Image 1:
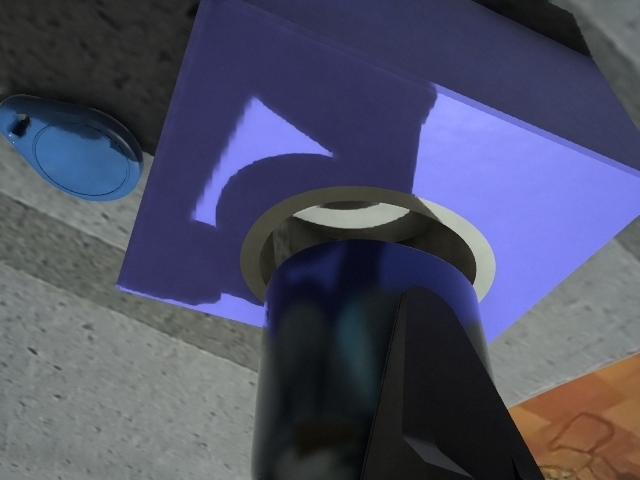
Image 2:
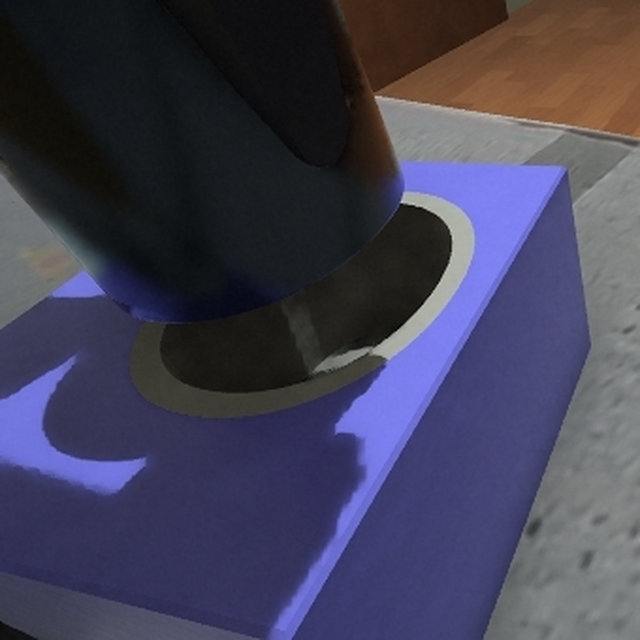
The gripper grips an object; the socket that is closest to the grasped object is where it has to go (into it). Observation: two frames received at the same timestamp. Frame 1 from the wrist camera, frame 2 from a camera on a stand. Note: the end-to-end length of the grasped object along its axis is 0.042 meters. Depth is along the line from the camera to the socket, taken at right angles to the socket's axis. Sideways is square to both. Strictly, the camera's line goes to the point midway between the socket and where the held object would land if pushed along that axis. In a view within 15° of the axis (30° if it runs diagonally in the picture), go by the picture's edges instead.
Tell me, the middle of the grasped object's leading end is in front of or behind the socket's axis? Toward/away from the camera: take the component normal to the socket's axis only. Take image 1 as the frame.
In front
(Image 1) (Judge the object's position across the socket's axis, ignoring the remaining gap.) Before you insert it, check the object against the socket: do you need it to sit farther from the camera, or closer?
Farther
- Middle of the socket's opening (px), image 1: [367, 273]
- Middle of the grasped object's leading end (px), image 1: [371, 305]
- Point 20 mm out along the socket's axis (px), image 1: [373, 366]
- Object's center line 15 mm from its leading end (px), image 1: [376, 381]
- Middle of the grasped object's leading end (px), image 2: [271, 224]
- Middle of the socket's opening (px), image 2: [316, 280]
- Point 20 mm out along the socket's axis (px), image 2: [236, 131]
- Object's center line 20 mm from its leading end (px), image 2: [167, 44]
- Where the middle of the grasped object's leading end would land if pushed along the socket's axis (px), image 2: [303, 281]
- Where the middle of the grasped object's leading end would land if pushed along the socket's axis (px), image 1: [369, 267]
